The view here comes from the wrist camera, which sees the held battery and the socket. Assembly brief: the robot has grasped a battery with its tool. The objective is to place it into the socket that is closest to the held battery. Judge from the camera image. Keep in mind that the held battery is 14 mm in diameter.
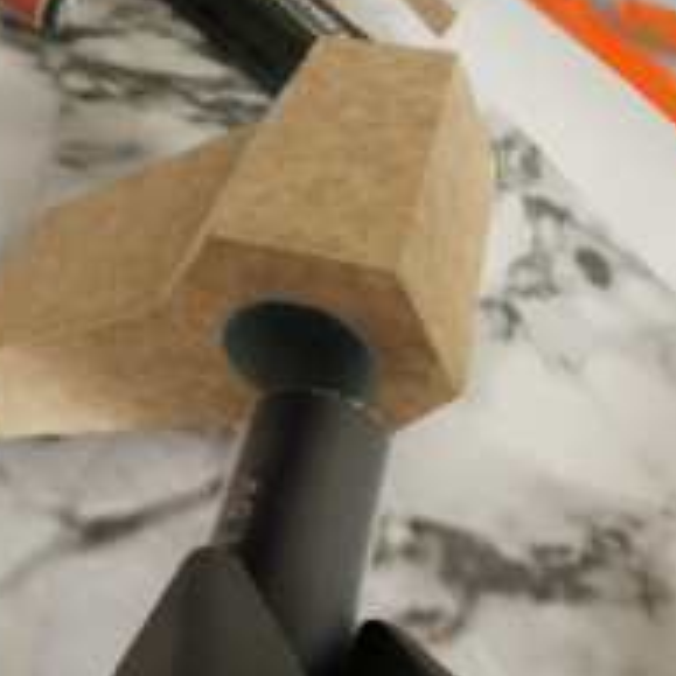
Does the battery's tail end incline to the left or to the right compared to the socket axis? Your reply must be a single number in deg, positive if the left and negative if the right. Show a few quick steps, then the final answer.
Leading end at (322, 424)
10 mm back along its center line: (295, 522)
If it were straight, that would be at (293, 515)
The difference has a component of 4.0 px to the right
At about 11.56 px/mm, that's 4.0 / 11.56 = 0.3 mm
Its tail end leans asin(0.3 / 10) = 2° that way, so its leading end points to the left
Answer: -2
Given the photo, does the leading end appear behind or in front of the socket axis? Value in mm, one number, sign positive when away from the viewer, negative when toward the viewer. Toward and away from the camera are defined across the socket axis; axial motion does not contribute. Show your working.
Leading end at (322, 424), socket at (295, 357)
Gap along the axis ≈ 5.6 mm
Pushed straight in, it lands at (335, 380)
Its miss has a component of 8.5 px away from the viewer
Scale that way ≈ 6.2 px/mm
Offset = 8.5 / 6.2 = 1.4 mm
Answer: 1.4
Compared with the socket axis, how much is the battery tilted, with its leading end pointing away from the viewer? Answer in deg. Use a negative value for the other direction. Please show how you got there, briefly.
Leading end at (322, 424)
10 mm back along its center line: (295, 522)
If it were straight, that would be at (293, 515)
The difference has a component of 7.0 px away from the viewer
At about 5.2 px/mm, that's 7.0 / 5.2 = 1.3 mm
Its tail end leans asin(1.3 / 10) = 7° that way, so its leading end points toward the viewer
Answer: -7
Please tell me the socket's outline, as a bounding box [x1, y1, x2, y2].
[223, 301, 372, 406]
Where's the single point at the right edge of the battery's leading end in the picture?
(393, 446)
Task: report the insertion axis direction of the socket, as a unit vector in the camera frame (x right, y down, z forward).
[0.33, -0.72, 0.61]
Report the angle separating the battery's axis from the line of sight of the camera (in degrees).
63°
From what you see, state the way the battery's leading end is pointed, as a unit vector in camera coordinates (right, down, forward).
[0.31, -0.81, 0.50]
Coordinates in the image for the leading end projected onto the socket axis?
(279, 401)
